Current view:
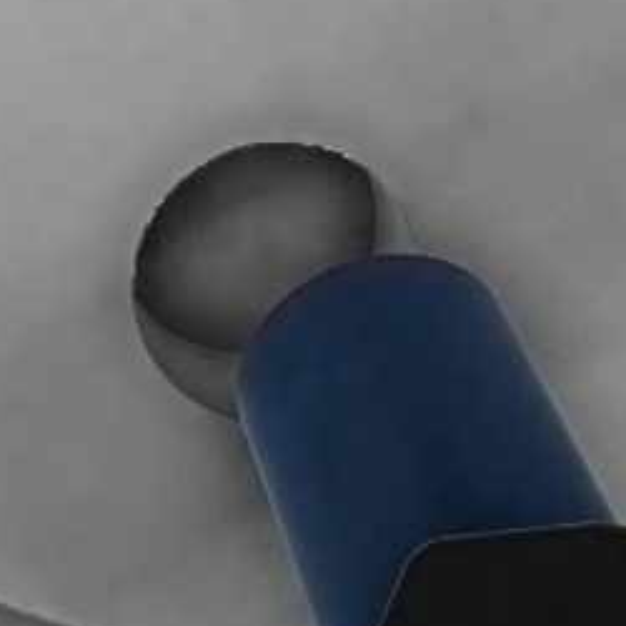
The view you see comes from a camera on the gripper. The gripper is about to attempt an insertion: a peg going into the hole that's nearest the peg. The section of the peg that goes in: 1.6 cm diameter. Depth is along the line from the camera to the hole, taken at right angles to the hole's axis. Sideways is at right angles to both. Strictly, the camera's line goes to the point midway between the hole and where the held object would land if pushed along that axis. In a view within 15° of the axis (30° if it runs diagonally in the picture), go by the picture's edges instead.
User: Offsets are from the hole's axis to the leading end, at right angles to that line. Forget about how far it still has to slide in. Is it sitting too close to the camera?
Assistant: No
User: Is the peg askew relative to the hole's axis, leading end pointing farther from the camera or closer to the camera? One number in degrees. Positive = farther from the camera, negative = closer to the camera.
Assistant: -20
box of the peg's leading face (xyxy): [234, 248, 509, 480]
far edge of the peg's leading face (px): (428, 459)
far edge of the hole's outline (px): (346, 404)
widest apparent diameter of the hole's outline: 289 px
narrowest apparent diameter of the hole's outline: 274 px
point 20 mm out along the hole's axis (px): (335, 392)
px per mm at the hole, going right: 17.2
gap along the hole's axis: 7.0 mm
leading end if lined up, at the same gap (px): (296, 319)
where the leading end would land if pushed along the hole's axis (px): (350, 330)
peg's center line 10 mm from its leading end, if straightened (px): (408, 425)
